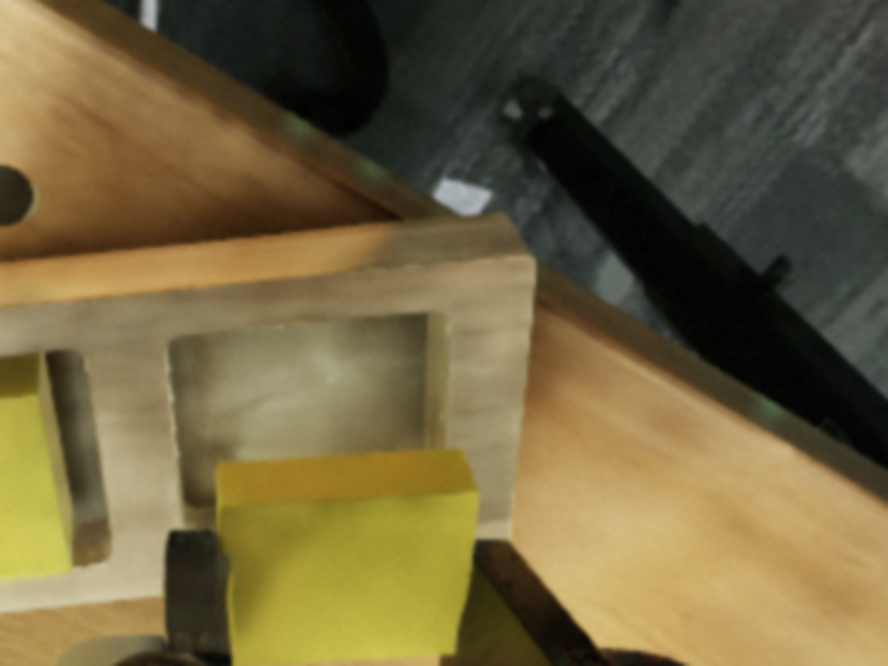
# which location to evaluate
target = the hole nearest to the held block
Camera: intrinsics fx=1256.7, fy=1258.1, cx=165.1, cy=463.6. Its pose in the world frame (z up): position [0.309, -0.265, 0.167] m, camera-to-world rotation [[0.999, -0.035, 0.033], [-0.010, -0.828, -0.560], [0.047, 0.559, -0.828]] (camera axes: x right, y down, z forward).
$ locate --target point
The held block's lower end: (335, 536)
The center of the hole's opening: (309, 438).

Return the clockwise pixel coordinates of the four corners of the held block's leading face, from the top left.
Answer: (211, 461), (461, 445), (450, 605), (219, 619)
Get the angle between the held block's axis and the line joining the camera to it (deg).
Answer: 36
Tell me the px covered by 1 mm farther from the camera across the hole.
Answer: 5.7
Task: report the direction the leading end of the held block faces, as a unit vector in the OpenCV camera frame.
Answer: [-0.02, -0.53, 0.85]
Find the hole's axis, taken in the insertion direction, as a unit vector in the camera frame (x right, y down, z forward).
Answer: [-0.05, -0.56, 0.83]
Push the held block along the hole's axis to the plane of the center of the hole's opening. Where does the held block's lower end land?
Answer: (313, 451)
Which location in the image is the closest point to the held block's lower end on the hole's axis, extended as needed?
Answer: (331, 523)
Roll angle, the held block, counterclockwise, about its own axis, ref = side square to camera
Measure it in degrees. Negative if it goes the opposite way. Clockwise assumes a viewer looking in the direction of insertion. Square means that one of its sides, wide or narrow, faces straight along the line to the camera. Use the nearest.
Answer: -11
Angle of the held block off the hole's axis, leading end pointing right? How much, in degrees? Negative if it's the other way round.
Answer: 1
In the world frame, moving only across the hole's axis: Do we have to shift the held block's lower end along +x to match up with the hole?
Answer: no
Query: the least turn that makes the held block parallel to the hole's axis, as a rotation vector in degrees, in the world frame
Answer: [2, 2, 0]
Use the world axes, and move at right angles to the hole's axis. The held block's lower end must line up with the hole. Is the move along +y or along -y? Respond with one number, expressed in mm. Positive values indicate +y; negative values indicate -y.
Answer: 2
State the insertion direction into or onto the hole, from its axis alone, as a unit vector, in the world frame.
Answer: [0.00, 0.00, -1.00]
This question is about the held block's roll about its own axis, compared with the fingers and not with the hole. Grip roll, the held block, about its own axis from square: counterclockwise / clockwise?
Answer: counterclockwise
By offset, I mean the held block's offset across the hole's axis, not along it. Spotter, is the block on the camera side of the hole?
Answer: No
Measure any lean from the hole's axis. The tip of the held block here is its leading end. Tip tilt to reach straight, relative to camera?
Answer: 2° toward the camera.
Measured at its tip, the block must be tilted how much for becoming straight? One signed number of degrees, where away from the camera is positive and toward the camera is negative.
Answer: -2°
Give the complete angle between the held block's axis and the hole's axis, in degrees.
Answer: 3
